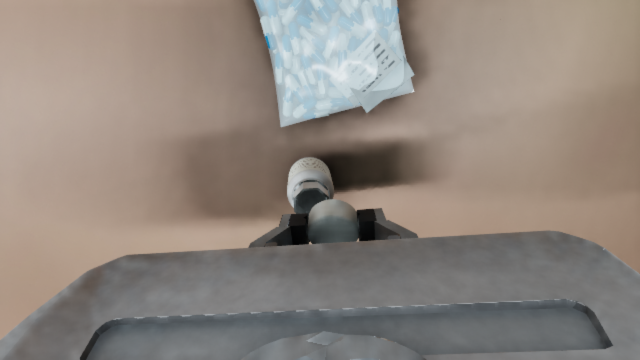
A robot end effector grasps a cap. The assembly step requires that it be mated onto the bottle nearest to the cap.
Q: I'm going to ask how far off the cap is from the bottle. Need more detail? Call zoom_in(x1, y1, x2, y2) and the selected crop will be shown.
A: zoom_in(270, 140, 380, 250)
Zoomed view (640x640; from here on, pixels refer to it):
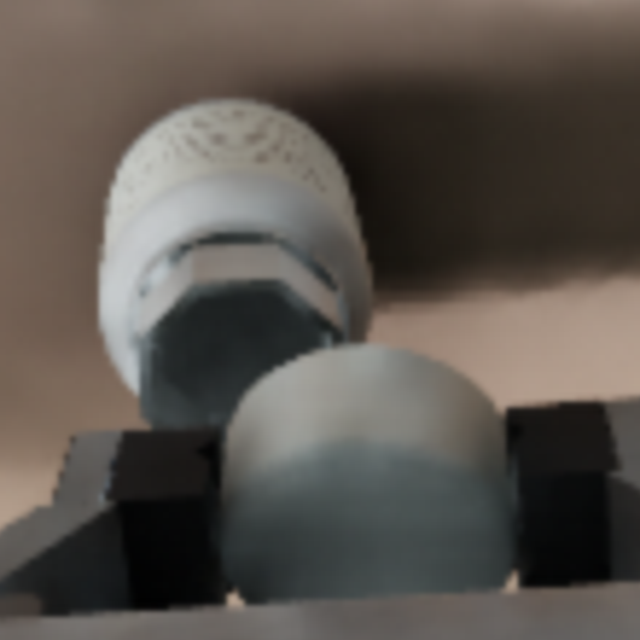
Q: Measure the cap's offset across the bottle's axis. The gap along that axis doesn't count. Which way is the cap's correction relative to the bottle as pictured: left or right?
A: Left
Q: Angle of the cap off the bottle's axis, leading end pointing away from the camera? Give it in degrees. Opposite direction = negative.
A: -14
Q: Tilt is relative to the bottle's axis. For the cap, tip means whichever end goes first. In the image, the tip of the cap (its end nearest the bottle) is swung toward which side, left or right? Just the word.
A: right
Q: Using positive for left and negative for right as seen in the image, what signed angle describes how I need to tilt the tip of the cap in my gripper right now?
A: 8°
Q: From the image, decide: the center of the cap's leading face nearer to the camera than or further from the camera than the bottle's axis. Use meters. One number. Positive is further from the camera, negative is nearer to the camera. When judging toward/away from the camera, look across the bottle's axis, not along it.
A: 0.005
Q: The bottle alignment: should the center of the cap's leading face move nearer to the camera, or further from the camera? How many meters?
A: Nearer, 0.005 m
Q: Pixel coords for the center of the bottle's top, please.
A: [241, 375]
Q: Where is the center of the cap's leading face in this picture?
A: [367, 453]
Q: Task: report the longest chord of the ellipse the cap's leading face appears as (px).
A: 285 px
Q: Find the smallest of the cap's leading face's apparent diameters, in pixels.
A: 210 px
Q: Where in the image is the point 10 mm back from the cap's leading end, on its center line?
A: [366, 522]
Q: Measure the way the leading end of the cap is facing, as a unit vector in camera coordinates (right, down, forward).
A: [0.05, -0.58, 0.81]
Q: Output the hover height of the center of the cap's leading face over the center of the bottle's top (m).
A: 0.013 m
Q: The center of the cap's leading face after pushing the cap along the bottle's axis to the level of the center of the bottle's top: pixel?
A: [355, 396]
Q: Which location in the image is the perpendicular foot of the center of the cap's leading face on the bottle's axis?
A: [245, 431]
